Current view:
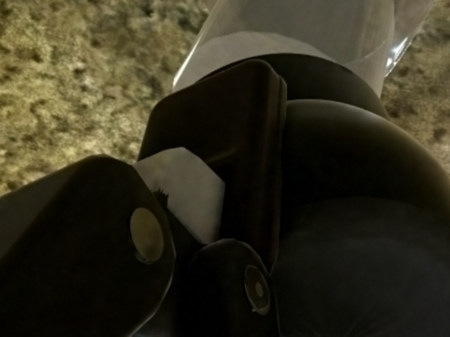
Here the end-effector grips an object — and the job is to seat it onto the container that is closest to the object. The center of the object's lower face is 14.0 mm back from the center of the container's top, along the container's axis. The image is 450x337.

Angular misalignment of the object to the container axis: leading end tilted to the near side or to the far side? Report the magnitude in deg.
15 deg to the far side
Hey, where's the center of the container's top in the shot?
(269, 117)
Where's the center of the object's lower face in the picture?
(270, 165)
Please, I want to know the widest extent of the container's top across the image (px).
209
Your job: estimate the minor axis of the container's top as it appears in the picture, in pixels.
156
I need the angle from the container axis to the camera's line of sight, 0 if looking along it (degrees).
42
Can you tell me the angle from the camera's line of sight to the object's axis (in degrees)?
38
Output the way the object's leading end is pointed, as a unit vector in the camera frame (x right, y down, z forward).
[-0.22, -0.39, 0.89]
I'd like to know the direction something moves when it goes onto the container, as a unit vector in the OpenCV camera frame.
[0.23, -0.50, 0.84]
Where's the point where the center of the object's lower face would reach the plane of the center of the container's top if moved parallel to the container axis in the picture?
(287, 117)
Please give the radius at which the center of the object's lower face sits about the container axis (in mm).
3.9
